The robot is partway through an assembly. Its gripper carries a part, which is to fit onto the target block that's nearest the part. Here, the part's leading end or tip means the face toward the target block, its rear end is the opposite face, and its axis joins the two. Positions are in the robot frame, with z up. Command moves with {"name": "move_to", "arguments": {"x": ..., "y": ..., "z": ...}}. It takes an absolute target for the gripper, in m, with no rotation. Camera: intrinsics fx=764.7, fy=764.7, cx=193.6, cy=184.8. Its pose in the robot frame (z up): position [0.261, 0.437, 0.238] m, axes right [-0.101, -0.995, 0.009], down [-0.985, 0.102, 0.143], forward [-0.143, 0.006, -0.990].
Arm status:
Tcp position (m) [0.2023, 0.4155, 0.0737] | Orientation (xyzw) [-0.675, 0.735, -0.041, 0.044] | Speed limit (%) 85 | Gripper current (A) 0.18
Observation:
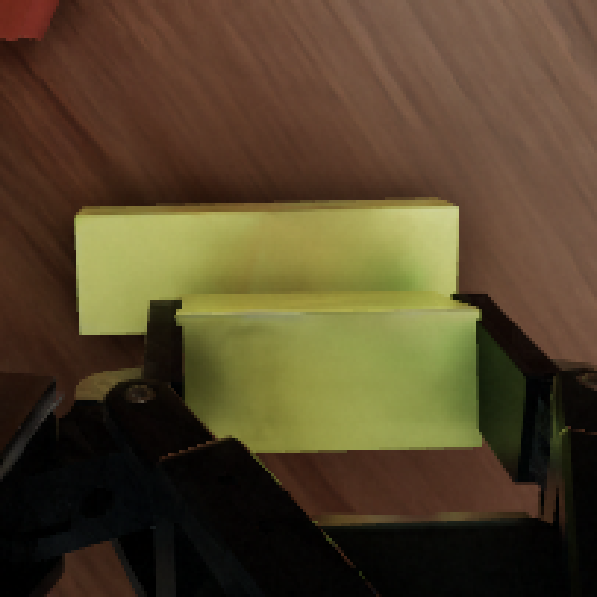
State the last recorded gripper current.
0.18 A
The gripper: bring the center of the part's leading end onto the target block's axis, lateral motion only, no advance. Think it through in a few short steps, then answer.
Now at [0.2023, 0.4155, 0.0737]
Move by [0.0189, 0.0070, 0.0000]
x: 0.2023 + 0.0189 = 0.2212
y: 0.4155 + 0.0070 = 0.4225
z: 0.0737 + 0.0000 = 0.0737
Answer: {"name": "move_to", "arguments": {"x": 0.2212, "y": 0.4225, "z": 0.0737}}
